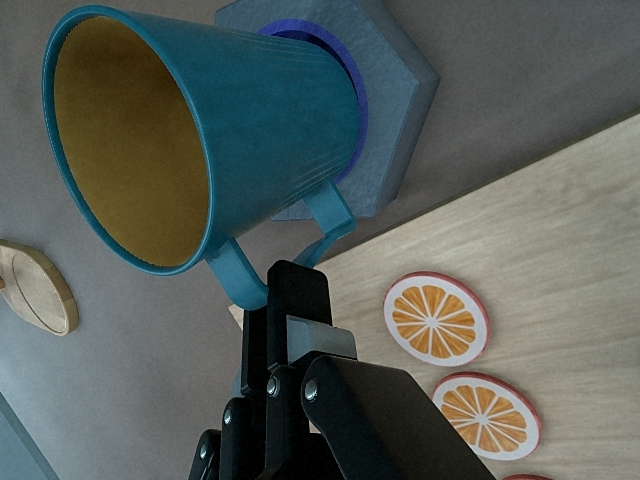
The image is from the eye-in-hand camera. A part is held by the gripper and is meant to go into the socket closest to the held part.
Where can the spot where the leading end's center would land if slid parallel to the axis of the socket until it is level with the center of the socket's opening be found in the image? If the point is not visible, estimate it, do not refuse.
(302, 117)

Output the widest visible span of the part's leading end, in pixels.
145 px

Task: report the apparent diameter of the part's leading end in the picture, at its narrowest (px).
113 px

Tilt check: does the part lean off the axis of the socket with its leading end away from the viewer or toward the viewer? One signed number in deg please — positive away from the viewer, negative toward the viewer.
0

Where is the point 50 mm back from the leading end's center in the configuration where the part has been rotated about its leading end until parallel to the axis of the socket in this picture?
(228, 136)

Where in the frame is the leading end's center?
(299, 118)

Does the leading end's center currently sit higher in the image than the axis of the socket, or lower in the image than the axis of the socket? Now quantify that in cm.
lower, 0.3 cm

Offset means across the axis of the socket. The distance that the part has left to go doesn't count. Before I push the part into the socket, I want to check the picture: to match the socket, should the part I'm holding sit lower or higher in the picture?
higher

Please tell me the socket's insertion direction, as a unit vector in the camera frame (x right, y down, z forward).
[0.52, -0.37, 0.77]

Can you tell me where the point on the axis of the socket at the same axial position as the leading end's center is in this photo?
(289, 114)

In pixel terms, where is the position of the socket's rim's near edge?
(357, 97)

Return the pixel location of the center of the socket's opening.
(292, 113)

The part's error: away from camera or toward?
Toward the camera.

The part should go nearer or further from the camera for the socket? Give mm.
Further, 5 mm.
